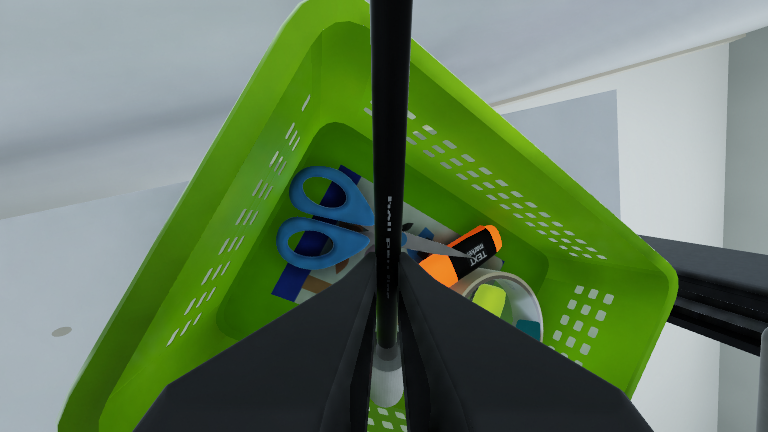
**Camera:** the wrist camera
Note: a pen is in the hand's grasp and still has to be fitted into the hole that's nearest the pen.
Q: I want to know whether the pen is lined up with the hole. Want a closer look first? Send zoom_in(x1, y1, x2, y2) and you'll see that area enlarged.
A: zoom_in(350, 280, 450, 380)
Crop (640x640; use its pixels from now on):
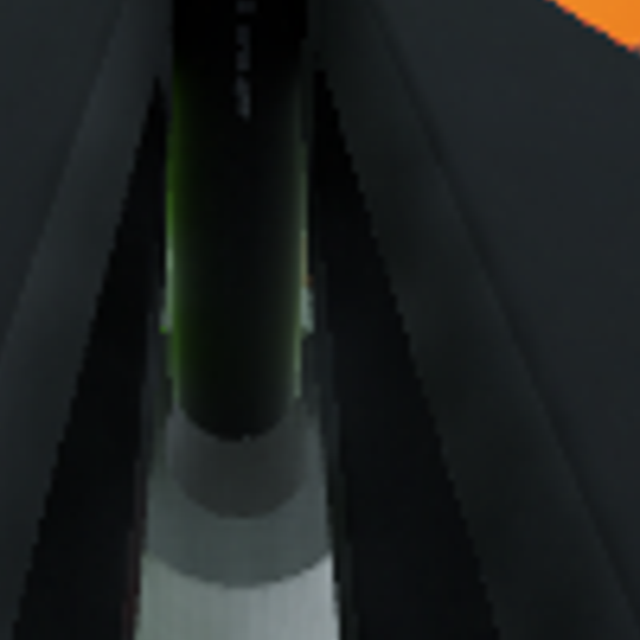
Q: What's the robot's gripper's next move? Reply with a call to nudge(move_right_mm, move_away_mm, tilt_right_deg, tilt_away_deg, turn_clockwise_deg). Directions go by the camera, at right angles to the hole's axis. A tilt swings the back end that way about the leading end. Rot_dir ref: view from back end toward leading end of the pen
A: nudge(0.5, -2.0, 1, -4, 0)
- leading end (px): (235, 386)
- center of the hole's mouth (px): (239, 440)
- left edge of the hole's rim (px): (164, 434)
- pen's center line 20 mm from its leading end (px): (237, 212)
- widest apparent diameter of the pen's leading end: 127 px
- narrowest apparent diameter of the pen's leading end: 118 px
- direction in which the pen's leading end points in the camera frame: [0.00, 0.84, 0.54]
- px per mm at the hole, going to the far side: 13.5
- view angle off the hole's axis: 26.3 degrees
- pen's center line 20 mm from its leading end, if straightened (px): (243, 232)
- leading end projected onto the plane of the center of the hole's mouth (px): (234, 413)
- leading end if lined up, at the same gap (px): (240, 413)
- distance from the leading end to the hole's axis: 2.1 mm
